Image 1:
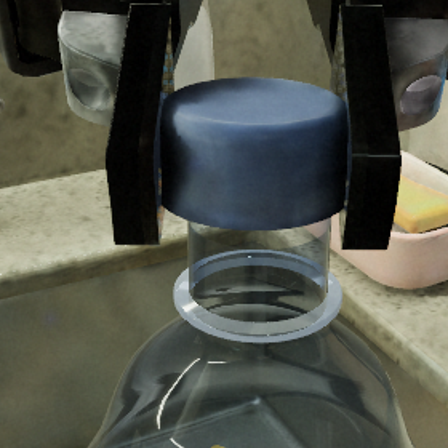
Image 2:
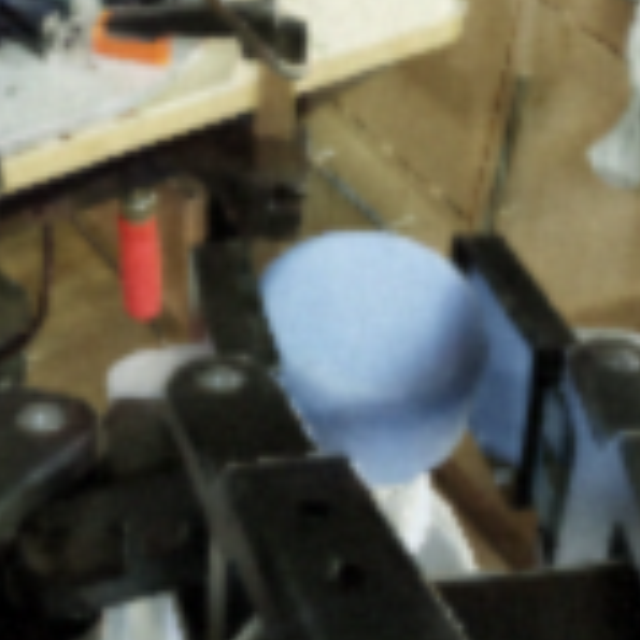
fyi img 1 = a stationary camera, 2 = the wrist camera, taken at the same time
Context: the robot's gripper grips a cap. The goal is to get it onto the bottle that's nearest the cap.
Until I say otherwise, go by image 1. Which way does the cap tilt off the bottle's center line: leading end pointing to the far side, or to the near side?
near side

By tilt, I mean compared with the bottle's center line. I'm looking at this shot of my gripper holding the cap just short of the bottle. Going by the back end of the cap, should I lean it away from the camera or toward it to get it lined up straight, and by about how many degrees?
Toward the camera, 3.9°

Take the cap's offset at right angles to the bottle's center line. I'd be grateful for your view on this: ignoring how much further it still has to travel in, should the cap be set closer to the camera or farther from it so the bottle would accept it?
farther
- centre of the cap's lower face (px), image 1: (253, 193)
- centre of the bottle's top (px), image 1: (258, 285)
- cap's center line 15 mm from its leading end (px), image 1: (254, 105)
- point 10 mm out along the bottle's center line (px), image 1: (259, 234)
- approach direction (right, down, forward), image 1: [-0.02, 0.89, 0.45]
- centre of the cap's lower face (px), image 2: (355, 388)
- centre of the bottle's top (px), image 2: (333, 490)
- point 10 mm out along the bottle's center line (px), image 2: (341, 449)
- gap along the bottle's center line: 19 mm
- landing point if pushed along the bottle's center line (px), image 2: (338, 472)
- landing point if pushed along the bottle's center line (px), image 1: (251, 294)

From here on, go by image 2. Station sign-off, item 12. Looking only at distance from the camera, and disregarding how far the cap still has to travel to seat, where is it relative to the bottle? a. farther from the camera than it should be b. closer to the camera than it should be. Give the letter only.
a

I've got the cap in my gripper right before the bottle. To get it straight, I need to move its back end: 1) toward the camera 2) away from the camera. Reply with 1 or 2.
2

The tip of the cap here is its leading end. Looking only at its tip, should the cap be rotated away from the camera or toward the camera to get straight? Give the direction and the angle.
Toward the camera, 3.7°
